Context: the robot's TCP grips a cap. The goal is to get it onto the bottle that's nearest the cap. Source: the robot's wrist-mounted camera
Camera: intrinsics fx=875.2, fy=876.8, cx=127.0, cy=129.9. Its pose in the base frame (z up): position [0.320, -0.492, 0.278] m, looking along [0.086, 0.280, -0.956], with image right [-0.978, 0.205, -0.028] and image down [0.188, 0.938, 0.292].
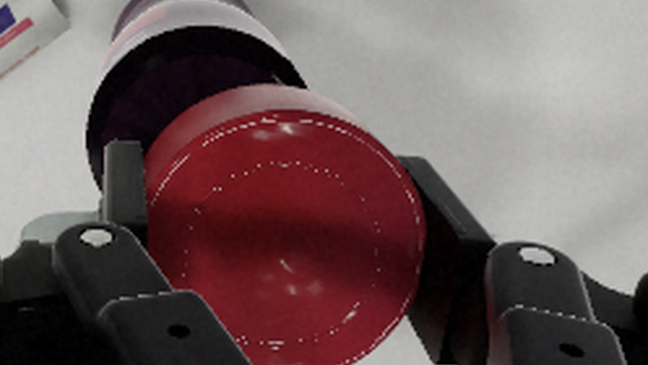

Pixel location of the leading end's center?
[262, 213]

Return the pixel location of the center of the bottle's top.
[204, 157]

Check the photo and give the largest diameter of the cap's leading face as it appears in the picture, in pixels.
266

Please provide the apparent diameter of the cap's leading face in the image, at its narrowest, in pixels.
247

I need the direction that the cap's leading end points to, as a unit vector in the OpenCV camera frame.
[0.00, -0.25, 0.97]

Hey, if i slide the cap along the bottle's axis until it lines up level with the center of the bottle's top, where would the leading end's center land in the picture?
[253, 187]

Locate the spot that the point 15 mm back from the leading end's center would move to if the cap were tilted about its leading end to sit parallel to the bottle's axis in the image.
[272, 247]

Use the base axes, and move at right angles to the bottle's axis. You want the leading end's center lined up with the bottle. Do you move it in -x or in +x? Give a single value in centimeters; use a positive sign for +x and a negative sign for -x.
0.87

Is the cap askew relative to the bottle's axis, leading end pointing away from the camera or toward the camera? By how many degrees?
2° away

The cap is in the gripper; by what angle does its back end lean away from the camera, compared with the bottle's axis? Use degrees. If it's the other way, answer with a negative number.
-2

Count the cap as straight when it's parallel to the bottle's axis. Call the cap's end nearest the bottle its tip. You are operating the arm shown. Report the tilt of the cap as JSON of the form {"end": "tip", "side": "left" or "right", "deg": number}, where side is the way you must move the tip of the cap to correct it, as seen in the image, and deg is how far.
{"end": "tip", "side": "right", "deg": 2}

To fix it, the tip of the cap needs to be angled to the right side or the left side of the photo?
It needs to be angled to the right side.

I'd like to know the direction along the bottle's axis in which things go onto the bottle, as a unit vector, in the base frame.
[0.00, 0.00, -1.00]

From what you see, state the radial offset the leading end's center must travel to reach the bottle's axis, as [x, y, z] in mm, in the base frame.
[8.7, -8.1, 0.0]

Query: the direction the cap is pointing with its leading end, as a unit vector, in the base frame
[0.04, 0.03, -1.00]

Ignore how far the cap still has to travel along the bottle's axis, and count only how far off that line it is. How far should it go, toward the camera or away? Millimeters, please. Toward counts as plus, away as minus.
+8.5 mm

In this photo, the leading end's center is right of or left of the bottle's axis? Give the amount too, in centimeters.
0.82 cm right

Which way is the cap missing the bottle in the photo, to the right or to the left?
It's missing it to the right.
